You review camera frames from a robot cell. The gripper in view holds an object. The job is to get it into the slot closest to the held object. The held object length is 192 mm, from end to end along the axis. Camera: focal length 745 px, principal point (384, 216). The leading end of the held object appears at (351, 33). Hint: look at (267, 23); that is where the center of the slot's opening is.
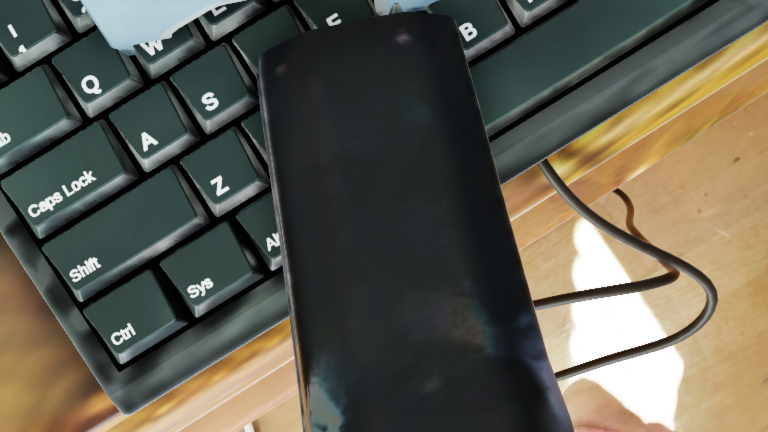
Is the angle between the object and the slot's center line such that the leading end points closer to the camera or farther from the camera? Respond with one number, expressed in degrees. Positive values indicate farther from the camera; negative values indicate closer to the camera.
-2.8
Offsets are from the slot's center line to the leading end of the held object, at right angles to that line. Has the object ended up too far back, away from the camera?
No
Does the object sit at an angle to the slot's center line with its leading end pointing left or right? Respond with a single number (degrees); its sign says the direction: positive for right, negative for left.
-0.7
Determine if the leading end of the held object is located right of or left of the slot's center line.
right
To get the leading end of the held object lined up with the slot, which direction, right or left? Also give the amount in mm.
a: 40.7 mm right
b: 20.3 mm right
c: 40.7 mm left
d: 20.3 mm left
d
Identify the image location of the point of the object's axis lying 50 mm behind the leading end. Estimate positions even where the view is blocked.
(383, 215)
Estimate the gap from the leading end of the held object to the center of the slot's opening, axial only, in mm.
12.6 mm
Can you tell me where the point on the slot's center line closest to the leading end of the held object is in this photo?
(271, 61)
